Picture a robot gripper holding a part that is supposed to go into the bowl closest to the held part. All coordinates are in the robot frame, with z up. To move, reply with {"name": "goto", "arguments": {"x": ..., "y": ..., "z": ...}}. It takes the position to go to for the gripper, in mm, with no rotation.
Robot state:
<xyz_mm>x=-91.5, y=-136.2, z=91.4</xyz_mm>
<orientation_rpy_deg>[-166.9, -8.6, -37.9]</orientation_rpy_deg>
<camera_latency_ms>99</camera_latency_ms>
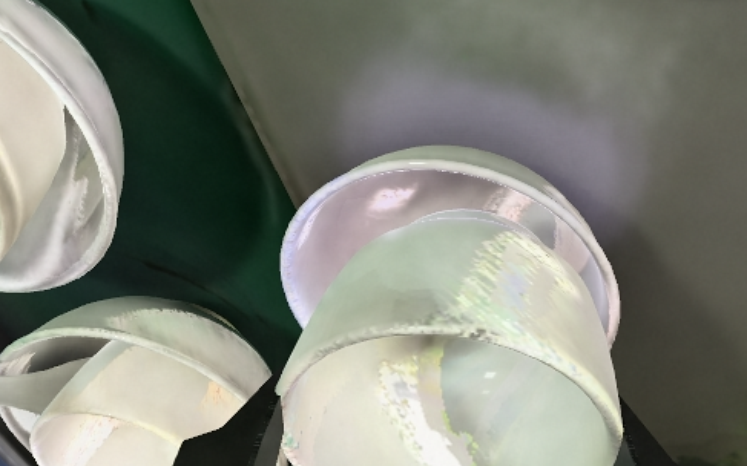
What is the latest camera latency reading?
99 ms
